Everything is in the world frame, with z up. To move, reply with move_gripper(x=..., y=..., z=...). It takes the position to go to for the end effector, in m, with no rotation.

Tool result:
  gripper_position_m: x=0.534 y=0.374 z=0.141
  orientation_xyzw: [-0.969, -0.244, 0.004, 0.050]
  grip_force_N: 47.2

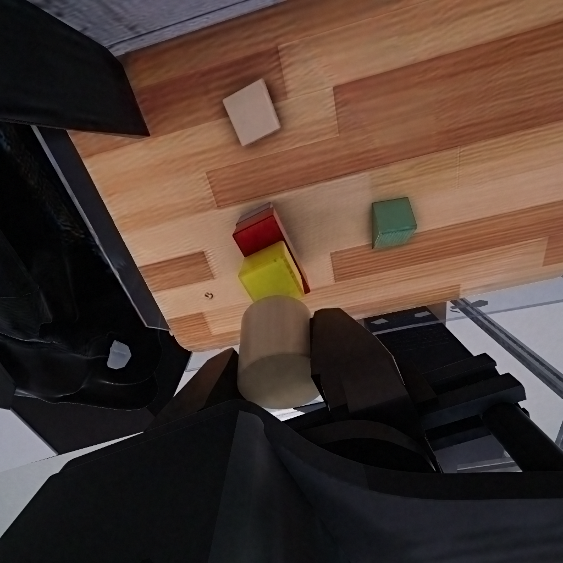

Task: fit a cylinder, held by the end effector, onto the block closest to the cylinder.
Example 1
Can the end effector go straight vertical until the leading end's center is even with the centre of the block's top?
move_gripper(x=0.534, y=0.374, z=0.099)
